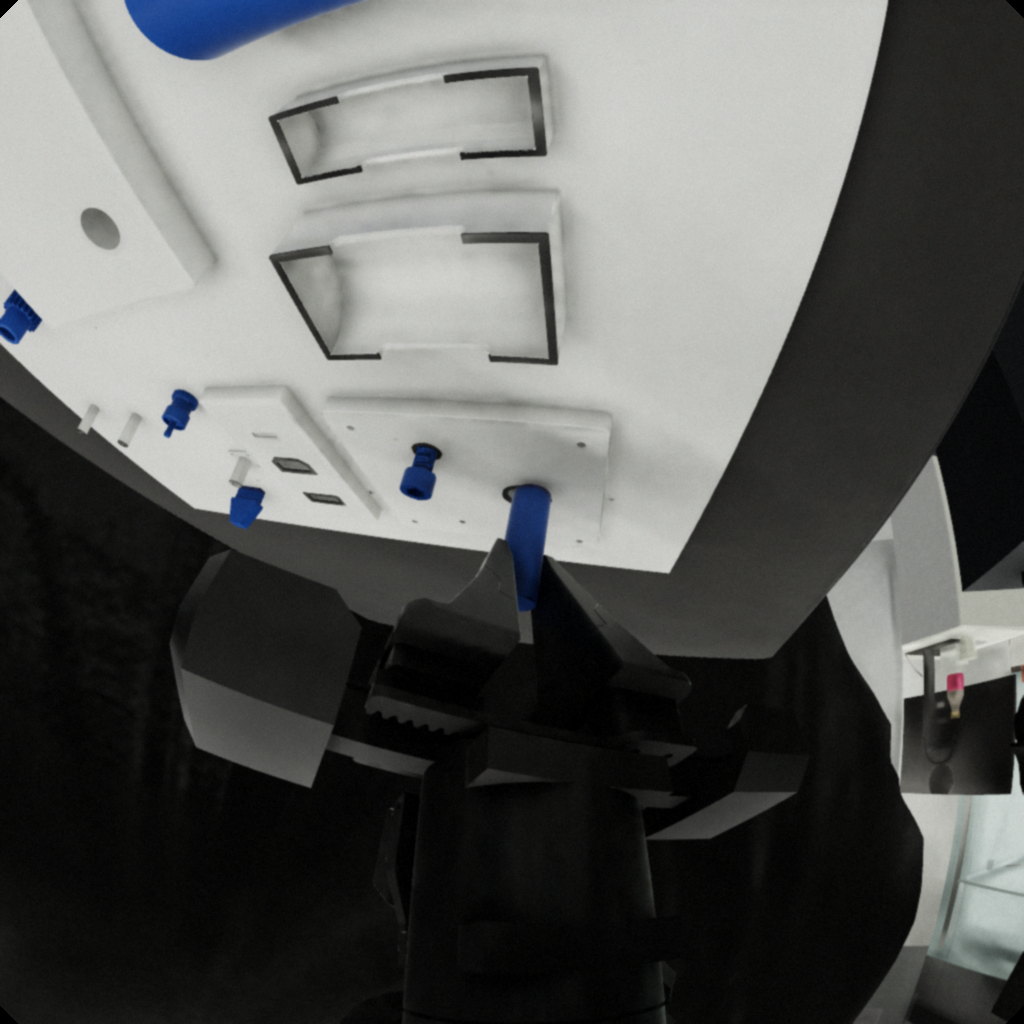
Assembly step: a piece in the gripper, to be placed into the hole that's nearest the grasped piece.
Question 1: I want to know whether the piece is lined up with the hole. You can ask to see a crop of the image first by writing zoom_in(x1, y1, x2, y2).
zoom_in(440, 410, 660, 630)
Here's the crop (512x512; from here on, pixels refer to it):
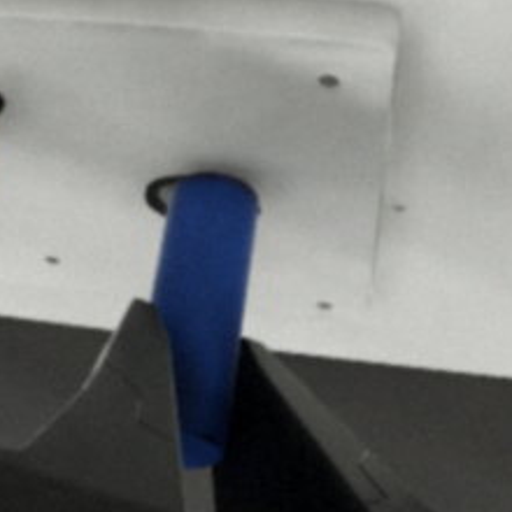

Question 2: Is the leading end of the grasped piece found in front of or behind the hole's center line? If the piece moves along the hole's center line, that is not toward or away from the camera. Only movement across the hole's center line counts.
in front

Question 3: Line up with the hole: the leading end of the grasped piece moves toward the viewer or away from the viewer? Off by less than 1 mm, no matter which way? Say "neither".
away

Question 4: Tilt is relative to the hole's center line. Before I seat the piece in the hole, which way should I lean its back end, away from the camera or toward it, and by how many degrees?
Away from the camera, by 9.4 degrees.

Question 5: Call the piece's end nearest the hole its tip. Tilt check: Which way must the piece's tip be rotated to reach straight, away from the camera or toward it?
The tip must be rotated 9.4° toward the camera.

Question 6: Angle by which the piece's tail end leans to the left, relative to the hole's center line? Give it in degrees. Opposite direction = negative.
-0.4

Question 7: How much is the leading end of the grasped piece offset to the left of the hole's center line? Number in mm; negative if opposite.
-2.2

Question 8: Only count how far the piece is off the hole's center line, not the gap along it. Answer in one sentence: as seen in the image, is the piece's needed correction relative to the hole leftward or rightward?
Its needed correction is leftward.

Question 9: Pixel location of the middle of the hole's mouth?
[202, 203]

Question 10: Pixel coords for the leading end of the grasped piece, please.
[215, 197]

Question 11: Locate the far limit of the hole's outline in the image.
[198, 222]

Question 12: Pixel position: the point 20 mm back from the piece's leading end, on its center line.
[199, 290]

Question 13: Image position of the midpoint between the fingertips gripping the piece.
[195, 336]

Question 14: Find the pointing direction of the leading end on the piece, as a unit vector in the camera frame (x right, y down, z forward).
[0.16, -0.82, 0.55]

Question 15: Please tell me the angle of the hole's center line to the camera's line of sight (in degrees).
64.2

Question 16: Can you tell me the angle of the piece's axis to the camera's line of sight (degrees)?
54.3

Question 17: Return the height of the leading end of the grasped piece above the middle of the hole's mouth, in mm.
2.3

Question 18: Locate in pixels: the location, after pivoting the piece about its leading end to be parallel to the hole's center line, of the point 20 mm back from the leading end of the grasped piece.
[197, 298]

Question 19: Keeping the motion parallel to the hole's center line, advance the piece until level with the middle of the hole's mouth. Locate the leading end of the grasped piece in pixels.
[217, 185]

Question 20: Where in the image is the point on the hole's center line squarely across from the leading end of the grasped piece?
[200, 214]
